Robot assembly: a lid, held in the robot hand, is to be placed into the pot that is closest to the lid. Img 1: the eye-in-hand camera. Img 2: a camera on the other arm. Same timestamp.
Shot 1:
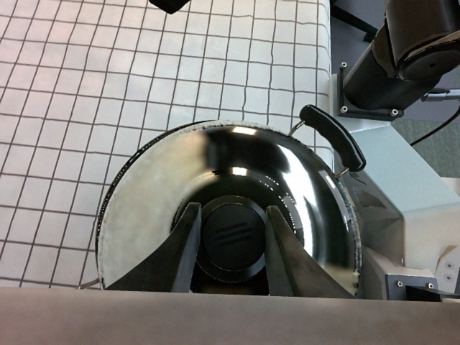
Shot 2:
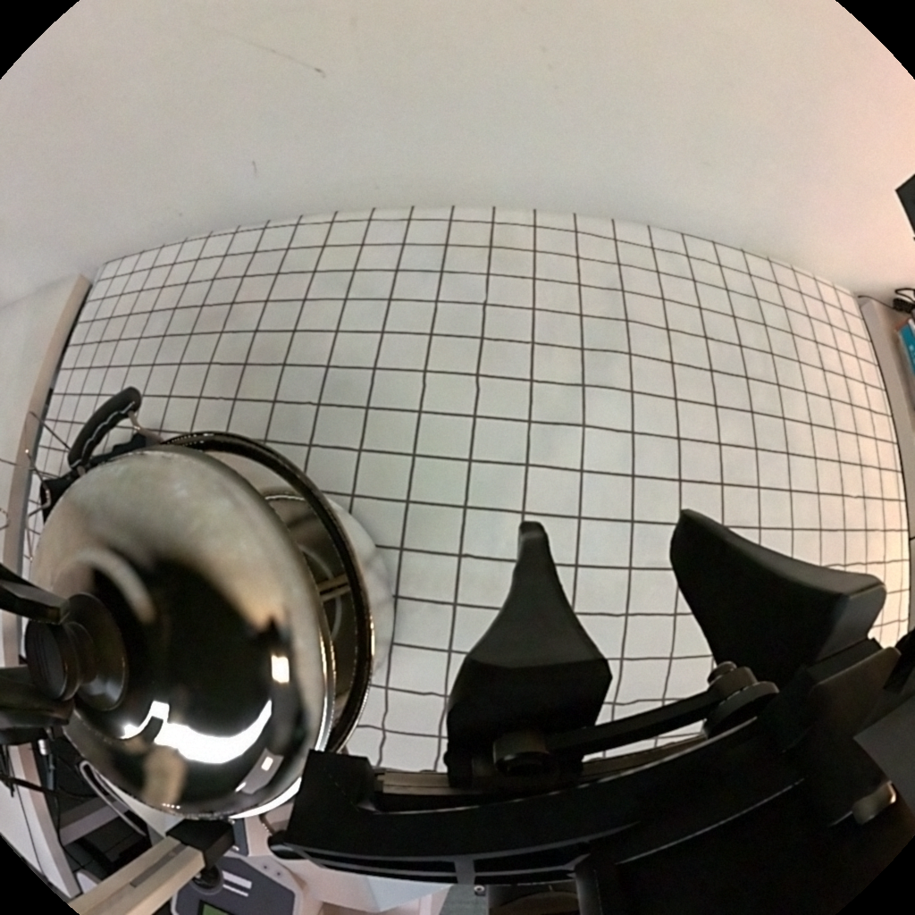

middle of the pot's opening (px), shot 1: (217, 229)
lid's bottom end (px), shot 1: (230, 238)
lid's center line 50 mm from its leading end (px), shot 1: (232, 235)
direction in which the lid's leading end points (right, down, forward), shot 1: [-0.02, 0.28, 0.96]
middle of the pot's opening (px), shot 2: (189, 618)
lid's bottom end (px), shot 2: (153, 641)
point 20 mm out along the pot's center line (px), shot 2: (168, 621)
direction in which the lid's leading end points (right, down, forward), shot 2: [0.01, 0.25, 0.97]
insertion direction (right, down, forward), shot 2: [0.03, 0.25, 0.97]
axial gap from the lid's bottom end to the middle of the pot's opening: 25.3 mm
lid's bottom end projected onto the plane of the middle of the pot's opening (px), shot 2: (180, 636)
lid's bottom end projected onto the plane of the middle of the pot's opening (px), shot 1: (230, 238)

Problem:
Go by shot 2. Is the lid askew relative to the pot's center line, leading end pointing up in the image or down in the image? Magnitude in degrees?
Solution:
up, 1 deg

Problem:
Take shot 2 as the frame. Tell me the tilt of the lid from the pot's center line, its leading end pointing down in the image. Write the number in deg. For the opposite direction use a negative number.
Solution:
-1

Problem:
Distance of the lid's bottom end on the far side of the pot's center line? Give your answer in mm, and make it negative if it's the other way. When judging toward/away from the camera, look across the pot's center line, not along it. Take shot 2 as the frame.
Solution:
11.0

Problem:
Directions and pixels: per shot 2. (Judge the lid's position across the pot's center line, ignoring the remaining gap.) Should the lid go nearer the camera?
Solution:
Yes

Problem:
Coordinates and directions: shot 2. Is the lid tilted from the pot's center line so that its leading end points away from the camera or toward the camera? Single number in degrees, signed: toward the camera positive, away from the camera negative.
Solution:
-1

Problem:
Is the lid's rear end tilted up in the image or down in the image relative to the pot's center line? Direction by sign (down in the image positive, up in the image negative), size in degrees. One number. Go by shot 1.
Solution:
-1

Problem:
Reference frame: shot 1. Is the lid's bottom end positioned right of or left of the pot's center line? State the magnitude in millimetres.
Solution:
right, 12.2 mm

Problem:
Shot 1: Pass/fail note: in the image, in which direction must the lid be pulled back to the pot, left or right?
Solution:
Left
